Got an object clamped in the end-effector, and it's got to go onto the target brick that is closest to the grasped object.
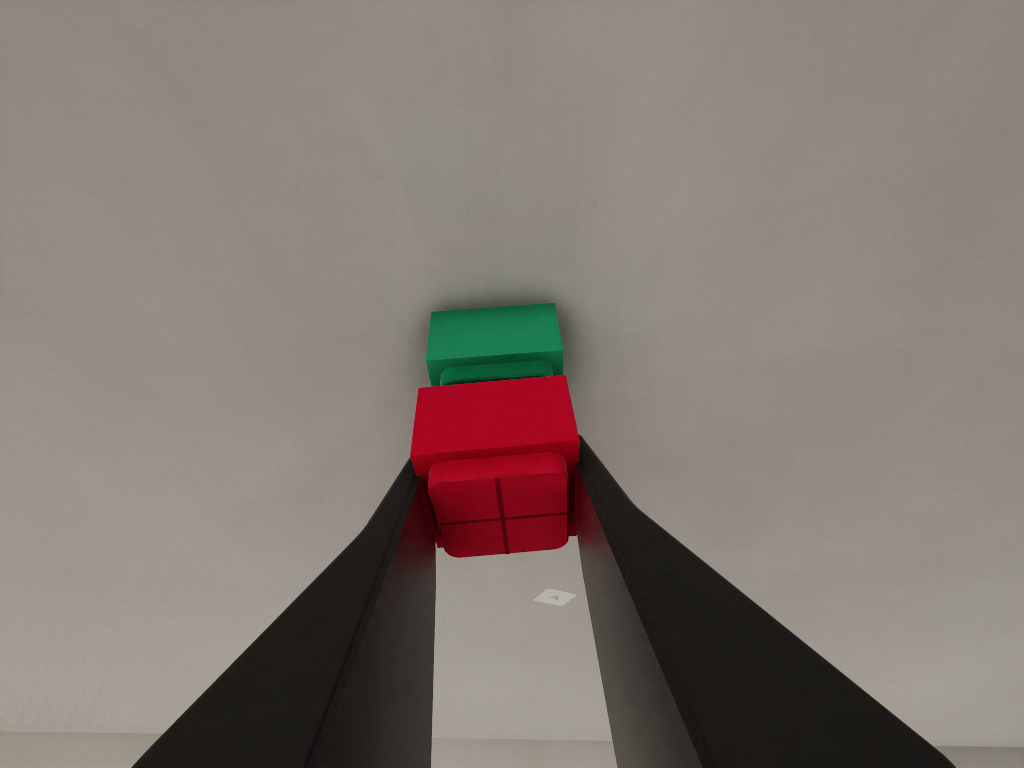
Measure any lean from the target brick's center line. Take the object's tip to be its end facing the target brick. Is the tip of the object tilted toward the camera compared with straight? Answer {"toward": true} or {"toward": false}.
{"toward": false}
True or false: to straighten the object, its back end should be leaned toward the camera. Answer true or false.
false
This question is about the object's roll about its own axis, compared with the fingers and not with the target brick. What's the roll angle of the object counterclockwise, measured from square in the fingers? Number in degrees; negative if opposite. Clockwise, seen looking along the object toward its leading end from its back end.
0
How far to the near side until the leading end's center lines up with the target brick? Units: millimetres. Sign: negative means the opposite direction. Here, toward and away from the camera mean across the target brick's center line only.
-0.9
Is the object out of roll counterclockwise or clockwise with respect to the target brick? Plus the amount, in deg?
counterclockwise, 1 deg
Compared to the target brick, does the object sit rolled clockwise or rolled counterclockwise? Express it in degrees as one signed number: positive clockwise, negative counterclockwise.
-1
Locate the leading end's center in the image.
(498, 432)
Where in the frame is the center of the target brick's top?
(500, 417)
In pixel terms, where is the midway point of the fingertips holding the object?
(503, 465)
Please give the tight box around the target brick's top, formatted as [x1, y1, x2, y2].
[436, 372, 555, 456]
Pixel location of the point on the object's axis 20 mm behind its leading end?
(501, 502)
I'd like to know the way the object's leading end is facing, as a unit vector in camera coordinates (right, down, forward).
[-0.06, -0.65, 0.76]
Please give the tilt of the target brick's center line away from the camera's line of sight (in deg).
47 deg
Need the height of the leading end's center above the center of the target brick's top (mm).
5.6 mm
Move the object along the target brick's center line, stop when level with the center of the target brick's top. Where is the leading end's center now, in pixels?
(497, 415)
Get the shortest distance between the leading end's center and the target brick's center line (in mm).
1.1 mm
